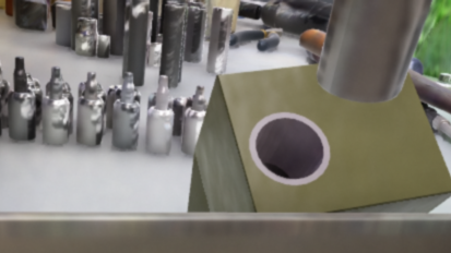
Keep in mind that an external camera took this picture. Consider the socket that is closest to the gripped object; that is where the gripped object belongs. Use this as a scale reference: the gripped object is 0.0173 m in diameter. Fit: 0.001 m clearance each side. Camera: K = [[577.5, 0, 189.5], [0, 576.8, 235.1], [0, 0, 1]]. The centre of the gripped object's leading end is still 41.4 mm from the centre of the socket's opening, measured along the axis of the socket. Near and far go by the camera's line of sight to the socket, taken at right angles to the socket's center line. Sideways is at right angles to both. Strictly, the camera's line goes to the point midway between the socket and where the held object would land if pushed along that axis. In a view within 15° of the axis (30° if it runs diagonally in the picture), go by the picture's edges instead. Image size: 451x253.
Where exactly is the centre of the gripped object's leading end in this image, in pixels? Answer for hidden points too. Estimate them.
(357, 84)
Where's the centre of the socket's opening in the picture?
(289, 147)
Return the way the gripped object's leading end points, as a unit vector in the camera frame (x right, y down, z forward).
[-0.07, 0.74, 0.67]
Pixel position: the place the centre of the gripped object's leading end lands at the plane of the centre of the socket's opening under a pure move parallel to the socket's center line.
(295, 173)
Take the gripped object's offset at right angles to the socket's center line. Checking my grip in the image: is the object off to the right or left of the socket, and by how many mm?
Right, 5 mm
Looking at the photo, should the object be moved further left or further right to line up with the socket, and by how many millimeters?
Further left, 5 mm
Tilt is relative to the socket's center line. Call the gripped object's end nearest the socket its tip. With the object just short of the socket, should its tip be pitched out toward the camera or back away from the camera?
Back away from the camera
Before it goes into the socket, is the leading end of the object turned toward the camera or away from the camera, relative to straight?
toward
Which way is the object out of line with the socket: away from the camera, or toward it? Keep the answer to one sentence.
It is out of line toward the camera.
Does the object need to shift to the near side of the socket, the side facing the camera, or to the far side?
far
